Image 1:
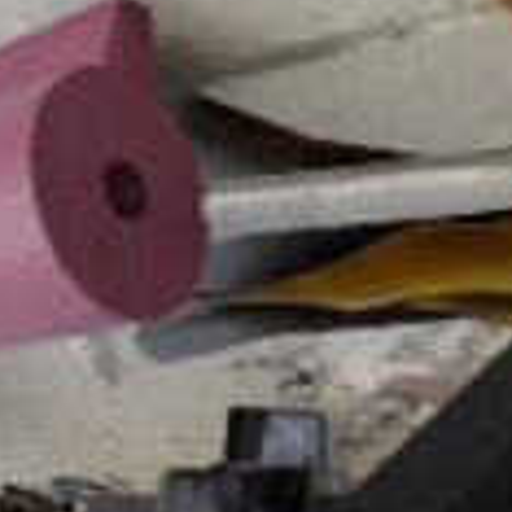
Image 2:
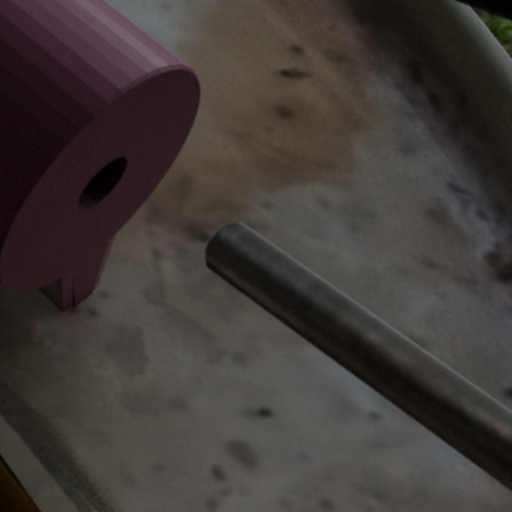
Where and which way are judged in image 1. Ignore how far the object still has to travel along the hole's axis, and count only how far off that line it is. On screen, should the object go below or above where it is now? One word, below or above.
above
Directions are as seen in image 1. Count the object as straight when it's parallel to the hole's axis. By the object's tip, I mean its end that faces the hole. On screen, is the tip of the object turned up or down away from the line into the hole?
up
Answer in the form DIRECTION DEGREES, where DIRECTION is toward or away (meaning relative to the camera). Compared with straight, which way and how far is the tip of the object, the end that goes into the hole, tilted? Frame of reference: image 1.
away 3
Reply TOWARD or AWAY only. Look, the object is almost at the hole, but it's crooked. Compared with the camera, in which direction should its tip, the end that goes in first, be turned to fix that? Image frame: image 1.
TOWARD
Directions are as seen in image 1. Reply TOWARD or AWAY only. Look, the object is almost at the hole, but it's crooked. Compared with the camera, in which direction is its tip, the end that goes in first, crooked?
AWAY
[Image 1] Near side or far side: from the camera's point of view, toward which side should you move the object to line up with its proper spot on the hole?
Far side
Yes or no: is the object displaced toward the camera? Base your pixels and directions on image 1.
Yes
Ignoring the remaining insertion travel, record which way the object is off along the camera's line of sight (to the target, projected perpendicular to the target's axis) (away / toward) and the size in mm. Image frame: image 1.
Toward, 4.4 mm
